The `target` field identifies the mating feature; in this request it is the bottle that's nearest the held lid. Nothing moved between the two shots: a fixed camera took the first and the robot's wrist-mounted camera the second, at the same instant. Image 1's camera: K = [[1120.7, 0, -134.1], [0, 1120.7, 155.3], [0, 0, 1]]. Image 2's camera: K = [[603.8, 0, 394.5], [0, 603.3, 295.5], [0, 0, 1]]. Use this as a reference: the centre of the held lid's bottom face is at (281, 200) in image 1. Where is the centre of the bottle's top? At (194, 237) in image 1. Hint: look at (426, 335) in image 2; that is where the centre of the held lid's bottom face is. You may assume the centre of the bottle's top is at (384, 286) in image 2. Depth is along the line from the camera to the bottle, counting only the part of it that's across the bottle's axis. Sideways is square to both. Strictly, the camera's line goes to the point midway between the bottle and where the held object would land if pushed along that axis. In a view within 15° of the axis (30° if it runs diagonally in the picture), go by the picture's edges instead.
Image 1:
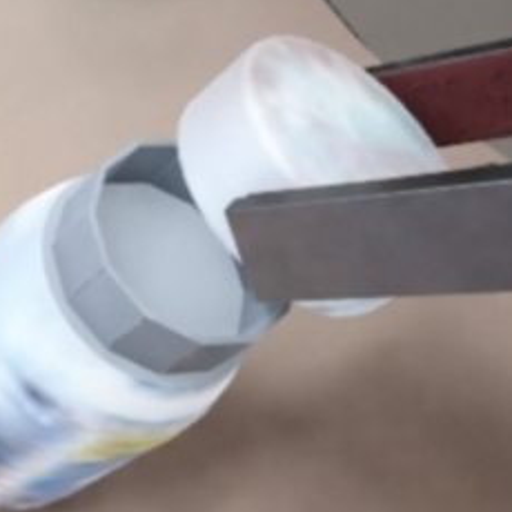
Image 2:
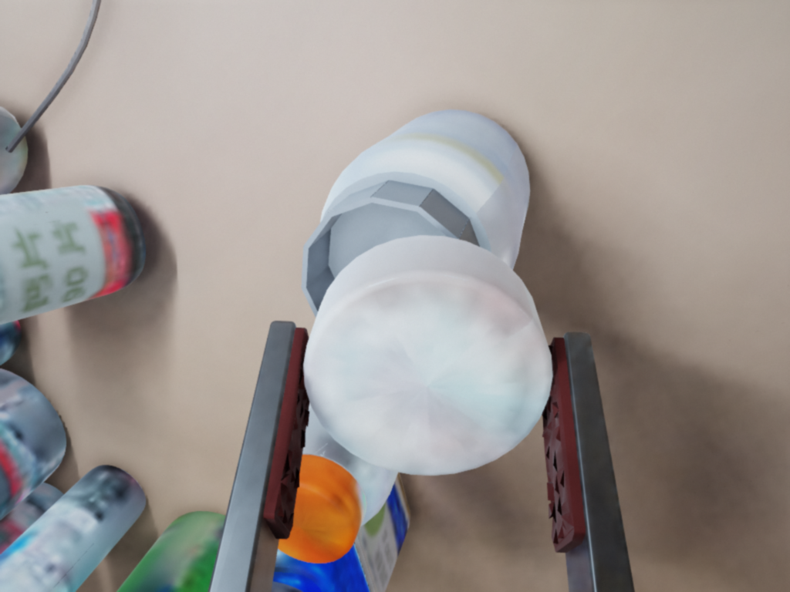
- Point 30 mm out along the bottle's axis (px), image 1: (286, 161)
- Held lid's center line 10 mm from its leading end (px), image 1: (319, 172)
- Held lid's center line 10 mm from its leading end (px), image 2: (426, 359)
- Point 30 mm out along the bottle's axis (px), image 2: (344, 344)
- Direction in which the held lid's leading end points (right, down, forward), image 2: [0.05, -0.47, 0.88]
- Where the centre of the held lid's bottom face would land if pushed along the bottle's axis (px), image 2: (435, 316)
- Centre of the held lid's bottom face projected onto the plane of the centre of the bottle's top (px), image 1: (251, 224)
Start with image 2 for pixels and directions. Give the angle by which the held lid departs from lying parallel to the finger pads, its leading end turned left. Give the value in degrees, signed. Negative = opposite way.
1
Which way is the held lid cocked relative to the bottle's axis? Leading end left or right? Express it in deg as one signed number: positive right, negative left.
-12
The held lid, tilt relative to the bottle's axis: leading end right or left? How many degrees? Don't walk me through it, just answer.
12 deg left
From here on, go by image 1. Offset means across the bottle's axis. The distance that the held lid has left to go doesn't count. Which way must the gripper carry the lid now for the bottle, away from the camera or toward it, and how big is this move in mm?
Toward the camera, 14.0 mm.
